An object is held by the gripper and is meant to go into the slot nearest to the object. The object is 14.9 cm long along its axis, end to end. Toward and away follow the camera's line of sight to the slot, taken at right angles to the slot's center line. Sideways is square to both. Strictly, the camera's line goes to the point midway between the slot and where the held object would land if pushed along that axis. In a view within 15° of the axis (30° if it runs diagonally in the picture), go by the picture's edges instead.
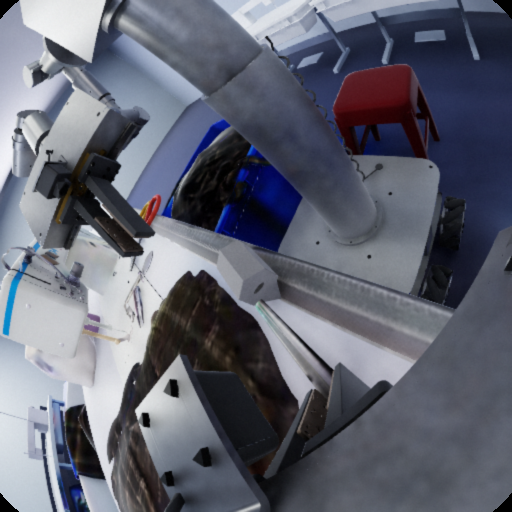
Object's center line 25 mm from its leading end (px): x=277, y=325
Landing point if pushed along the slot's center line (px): x=252, y=296
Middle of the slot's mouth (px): x=259, y=288
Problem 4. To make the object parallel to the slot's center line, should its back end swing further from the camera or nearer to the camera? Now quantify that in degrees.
3° nearer
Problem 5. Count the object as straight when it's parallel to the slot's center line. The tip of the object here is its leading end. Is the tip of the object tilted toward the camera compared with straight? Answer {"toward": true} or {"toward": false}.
{"toward": true}
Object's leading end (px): x=257, y=302
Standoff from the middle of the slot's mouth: 7 mm
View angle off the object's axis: 55°
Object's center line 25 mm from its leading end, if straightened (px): x=276, y=325
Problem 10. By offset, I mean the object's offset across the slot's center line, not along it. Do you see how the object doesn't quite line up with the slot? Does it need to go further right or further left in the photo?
It needs to go further right.
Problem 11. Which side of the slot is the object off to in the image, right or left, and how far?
Left, 7 mm
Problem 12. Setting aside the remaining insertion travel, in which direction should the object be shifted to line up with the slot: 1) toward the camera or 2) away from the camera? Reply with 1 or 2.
1
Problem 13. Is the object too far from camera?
Yes
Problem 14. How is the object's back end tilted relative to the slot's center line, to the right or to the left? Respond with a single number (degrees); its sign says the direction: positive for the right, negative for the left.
+1
